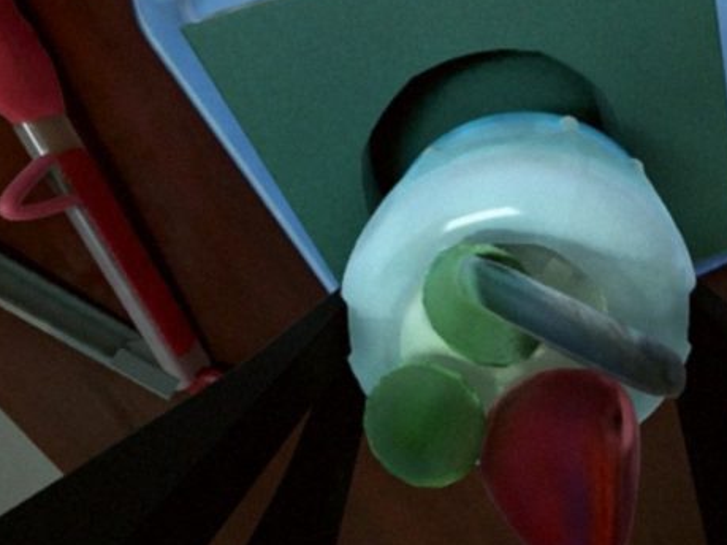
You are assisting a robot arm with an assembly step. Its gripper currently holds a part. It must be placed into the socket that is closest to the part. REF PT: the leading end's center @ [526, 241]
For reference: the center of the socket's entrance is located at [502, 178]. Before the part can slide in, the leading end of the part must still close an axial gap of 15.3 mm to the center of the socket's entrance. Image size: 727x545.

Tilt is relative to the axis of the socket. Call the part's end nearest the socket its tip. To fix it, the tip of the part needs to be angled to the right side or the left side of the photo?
It needs to be angled to the left side.
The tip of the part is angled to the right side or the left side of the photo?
It is angled to the right side.
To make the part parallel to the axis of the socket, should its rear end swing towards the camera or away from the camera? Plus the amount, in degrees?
7° away
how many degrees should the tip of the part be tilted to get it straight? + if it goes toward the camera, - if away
+7°
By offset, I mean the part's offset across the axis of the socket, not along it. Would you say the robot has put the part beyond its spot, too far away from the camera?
Yes
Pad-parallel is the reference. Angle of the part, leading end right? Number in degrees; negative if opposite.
1
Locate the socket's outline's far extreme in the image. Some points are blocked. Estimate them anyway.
[535, 277]
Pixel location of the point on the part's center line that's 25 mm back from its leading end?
[523, 306]
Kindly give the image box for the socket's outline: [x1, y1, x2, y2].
[361, 49, 626, 285]
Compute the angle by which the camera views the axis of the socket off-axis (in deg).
28
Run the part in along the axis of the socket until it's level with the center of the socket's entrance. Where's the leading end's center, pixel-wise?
[515, 209]
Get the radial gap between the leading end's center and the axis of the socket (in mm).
10.7
